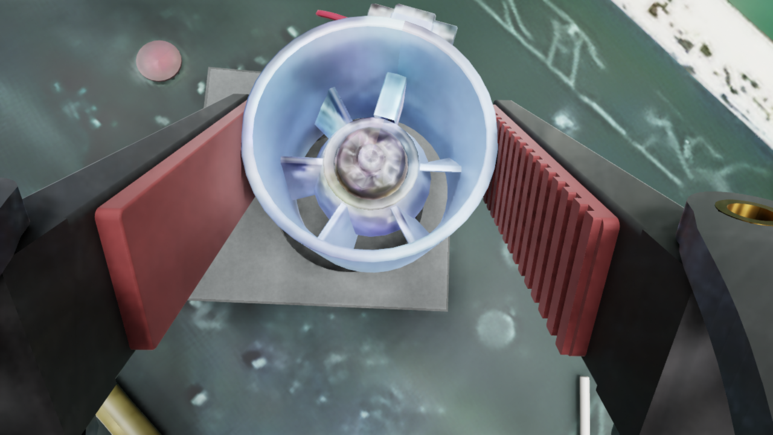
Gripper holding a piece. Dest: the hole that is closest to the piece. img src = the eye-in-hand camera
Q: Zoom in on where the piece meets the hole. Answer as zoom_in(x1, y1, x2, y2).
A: zoom_in(180, 0, 520, 340)
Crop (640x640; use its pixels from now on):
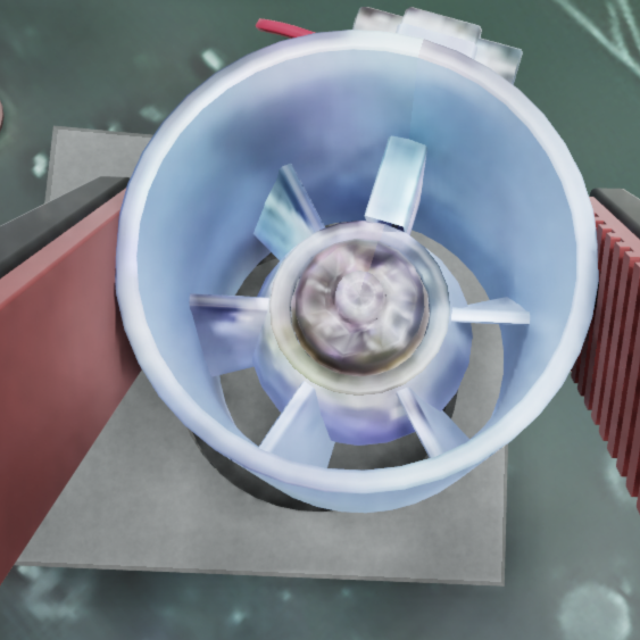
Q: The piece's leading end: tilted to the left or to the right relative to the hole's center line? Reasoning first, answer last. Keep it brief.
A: Leading end at [361, 356]
50 mm back along its center line: [358, 264]
If it were straight, that would be at [394, 272]
The difference has a component of 35.9 px to the left
At about 8.11 px/mm, that's 35.9 / 8.11 = 4.4 mm
Its tail end leans asin(4.4 / 50) = 5° that way, so its leading end points to the right
So: Right
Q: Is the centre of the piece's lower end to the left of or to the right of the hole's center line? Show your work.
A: Leading end at [361, 356], hole at [319, 369]
Gap along the axis ≈ 29.6 mm
Pushed straight in, it lands at [350, 385]
Its miss has a component of 31.4 px to the right
Scale that way ≈ 4.7 px/mm
Offset = 31.4 / 4.7 = 6.7 mm
So: Right
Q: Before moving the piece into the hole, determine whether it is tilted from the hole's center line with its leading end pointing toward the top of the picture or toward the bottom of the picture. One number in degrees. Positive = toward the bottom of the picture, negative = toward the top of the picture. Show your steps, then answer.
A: Leading end at [361, 356]
50 mm back along its center line: [358, 264]
If it were straight, that would be at [394, 272]
The difference has a component of 7.3 px toward the top of the picture
At about 7.86 px/mm, that's 7.3 / 7.86 = 0.9 mm
Its tail end leans asin(0.9 / 50) = 1° that way, so its leading end points toward the bottom of the picture
So: 1
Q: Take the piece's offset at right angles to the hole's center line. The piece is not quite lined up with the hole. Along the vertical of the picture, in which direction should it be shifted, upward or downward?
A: Upward
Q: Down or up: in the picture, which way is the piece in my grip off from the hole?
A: down
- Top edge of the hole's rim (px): [321, 232]
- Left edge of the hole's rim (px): [174, 365]
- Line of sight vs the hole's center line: 11 deg
